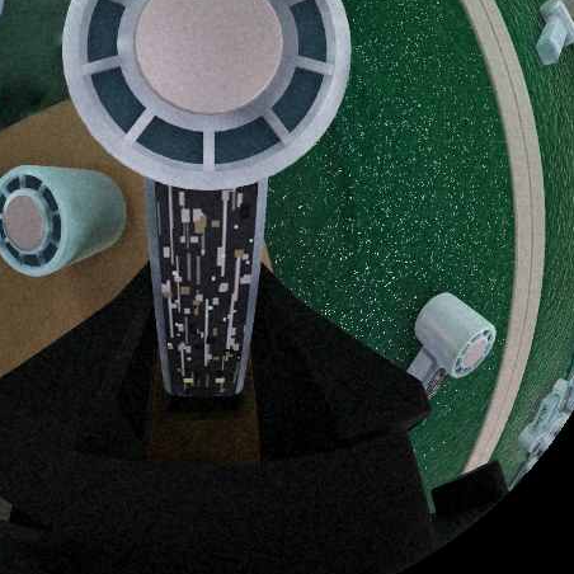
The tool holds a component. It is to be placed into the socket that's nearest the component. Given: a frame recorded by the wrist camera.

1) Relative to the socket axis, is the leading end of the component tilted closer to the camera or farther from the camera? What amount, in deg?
3° closer
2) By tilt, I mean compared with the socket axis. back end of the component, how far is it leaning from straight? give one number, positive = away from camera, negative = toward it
+3°
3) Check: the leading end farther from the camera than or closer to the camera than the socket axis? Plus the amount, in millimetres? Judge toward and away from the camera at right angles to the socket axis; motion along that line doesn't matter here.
0.0 mm
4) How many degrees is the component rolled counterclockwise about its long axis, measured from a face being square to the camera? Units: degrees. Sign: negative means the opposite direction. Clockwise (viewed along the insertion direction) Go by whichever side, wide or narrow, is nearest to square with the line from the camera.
1
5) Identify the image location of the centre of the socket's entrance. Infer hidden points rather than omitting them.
[204, 380]
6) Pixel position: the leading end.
[203, 367]
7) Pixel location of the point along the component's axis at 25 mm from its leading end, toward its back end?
[204, 328]
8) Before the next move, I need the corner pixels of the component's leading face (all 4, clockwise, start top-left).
[169, 341], [237, 341], [244, 395], [162, 396]
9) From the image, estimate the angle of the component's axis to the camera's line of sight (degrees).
37
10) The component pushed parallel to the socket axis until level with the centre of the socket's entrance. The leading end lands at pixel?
[203, 380]
